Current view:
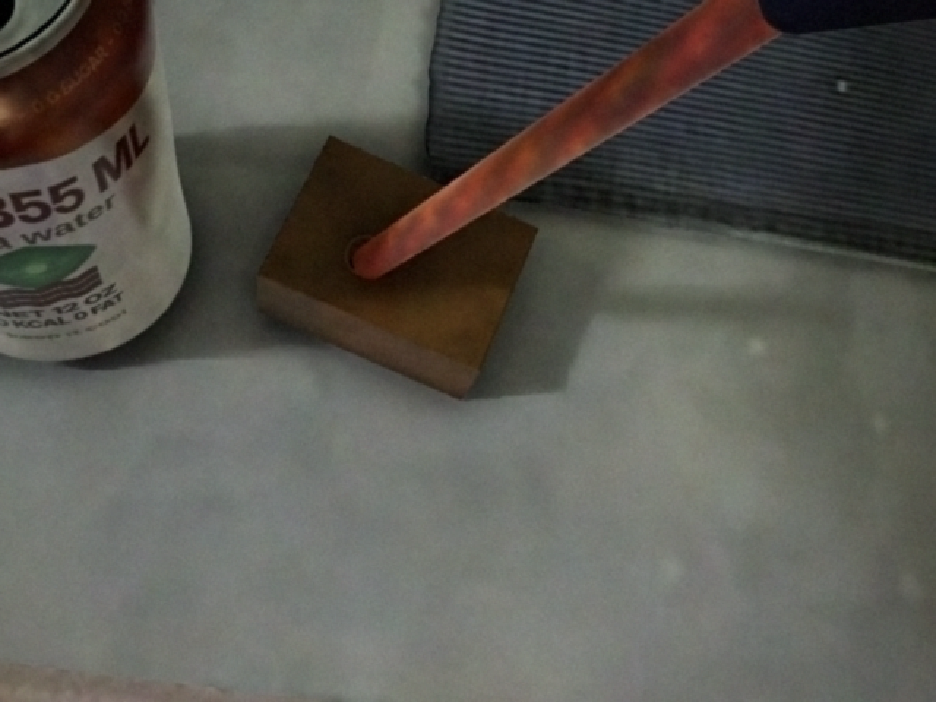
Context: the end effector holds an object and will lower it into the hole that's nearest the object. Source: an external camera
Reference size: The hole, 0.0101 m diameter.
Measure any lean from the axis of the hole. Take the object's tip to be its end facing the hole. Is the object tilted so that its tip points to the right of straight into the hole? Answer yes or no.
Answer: no

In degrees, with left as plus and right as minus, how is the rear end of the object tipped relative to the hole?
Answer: -16°

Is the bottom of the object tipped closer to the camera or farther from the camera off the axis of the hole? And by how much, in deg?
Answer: Farther, 6 deg

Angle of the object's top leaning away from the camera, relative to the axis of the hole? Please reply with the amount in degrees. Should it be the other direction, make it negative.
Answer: -6

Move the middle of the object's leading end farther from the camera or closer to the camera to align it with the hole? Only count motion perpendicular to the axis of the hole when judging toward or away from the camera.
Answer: Farther

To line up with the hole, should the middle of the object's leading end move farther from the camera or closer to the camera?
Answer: Farther

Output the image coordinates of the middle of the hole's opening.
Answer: (367, 256)

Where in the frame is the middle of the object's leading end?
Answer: (368, 263)

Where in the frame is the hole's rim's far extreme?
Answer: (371, 238)

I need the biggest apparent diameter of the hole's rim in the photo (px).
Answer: 40 px

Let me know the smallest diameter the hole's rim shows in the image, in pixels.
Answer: 37 px

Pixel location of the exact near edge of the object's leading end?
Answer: (364, 279)

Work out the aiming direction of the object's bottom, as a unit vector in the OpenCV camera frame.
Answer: [-0.42, 0.14, 0.90]

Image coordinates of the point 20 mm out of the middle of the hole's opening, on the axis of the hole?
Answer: (374, 222)

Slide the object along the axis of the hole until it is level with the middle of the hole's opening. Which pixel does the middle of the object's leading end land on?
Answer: (367, 265)

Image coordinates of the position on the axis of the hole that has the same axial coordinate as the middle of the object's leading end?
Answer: (367, 253)

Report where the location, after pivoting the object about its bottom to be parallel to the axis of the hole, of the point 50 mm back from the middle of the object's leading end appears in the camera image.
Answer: (390, 167)
